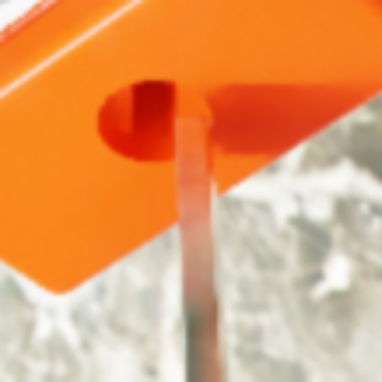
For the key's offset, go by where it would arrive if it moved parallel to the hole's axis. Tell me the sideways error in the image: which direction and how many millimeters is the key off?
Right, 3 mm

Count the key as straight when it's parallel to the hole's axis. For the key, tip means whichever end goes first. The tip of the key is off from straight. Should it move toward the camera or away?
toward
